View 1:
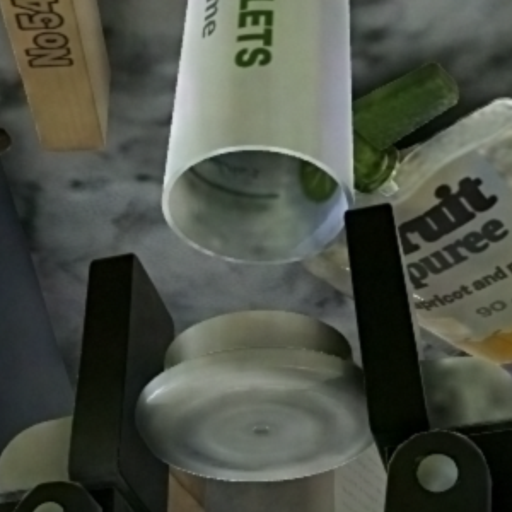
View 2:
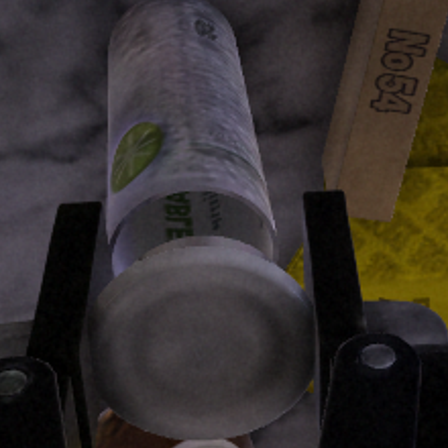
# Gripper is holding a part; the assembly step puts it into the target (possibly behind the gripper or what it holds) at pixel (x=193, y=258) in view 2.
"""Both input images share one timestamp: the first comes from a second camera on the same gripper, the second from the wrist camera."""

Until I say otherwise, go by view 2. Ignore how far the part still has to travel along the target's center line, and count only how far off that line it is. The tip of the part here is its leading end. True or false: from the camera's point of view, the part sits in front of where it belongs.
True
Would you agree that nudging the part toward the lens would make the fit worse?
Yes
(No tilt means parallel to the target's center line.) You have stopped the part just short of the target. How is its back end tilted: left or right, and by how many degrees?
Left, 4°
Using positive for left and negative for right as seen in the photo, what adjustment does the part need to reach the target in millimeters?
+0.9 mm
